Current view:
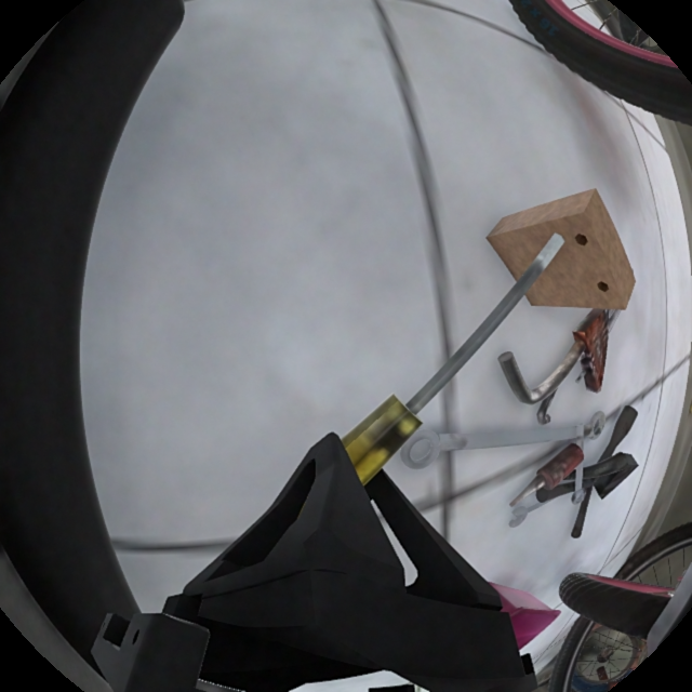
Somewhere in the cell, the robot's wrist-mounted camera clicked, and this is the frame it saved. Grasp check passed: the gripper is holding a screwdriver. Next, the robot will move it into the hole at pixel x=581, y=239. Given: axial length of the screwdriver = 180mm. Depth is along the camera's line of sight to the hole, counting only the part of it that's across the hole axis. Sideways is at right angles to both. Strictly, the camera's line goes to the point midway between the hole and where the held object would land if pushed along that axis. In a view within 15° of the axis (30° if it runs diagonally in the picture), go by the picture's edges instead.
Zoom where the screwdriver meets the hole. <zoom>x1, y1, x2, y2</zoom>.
<zoom>490, 150, 650, 310</zoom>
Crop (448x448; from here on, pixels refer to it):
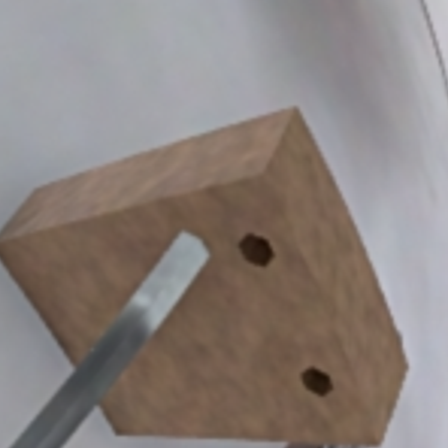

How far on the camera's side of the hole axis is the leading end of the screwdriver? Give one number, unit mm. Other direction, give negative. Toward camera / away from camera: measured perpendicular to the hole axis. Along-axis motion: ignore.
15

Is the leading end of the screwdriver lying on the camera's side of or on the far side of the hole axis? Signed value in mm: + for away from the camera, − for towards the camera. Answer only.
-15

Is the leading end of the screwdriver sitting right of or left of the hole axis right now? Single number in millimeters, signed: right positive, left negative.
-10

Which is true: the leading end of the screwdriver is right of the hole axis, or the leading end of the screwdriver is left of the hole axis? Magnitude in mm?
10 mm left

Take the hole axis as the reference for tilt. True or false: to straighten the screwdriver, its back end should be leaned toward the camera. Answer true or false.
true

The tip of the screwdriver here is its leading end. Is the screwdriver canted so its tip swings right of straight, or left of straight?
Right
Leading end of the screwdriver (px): [192, 247]
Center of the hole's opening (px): [256, 250]
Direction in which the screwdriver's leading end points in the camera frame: [0.69, -0.72, -0.07]
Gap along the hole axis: 25 mm
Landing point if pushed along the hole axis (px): [240, 166]
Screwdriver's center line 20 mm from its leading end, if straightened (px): [142, 326]
